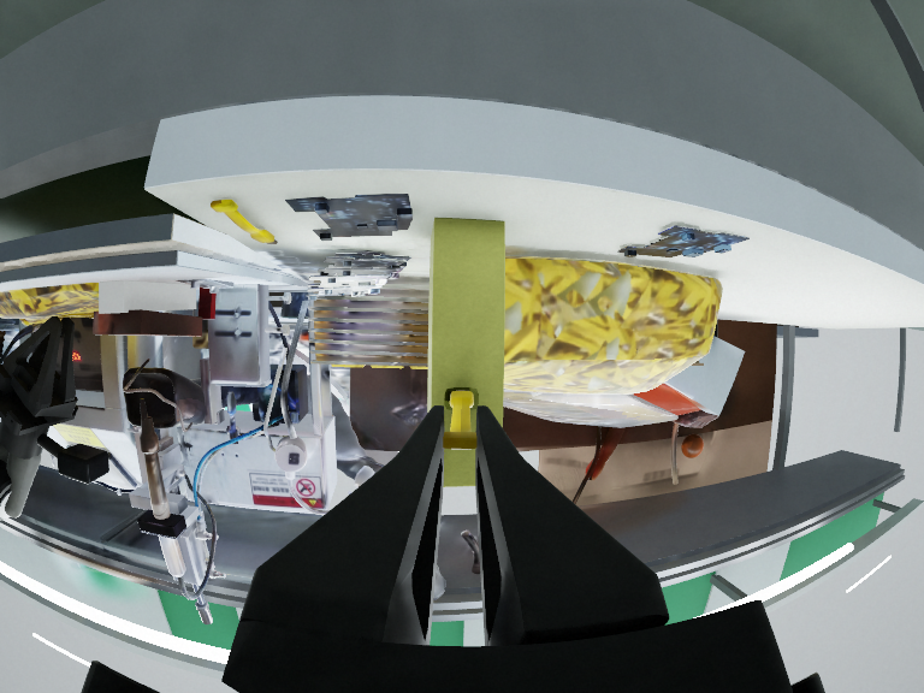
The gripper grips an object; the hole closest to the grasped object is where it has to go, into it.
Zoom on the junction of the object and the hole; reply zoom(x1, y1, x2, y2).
zoom(410, 320, 540, 450)
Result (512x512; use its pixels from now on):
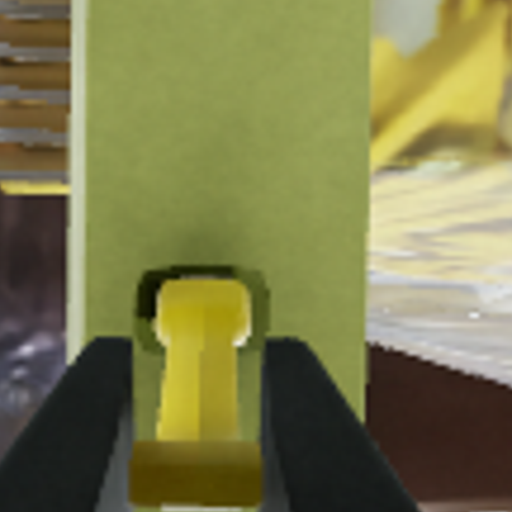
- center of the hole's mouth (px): (202, 311)
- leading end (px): (204, 284)
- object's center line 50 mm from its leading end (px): (199, 417)
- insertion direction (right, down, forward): [-0.12, -0.01, 0.99]
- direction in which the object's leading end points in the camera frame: [0.01, -0.11, 0.99]
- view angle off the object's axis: 13°
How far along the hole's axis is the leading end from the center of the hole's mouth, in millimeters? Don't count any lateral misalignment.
Can't tell exactly when looking along the axis: about 0 to 14 mm. A look from the side would help.
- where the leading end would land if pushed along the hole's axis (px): (201, 281)
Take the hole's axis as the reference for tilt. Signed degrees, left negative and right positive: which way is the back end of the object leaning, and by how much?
-7°
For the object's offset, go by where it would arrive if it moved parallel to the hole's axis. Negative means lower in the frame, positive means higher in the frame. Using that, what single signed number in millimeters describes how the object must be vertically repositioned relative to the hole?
-3.4 mm
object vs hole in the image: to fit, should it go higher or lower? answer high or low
low
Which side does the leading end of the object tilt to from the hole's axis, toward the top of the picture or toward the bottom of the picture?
up
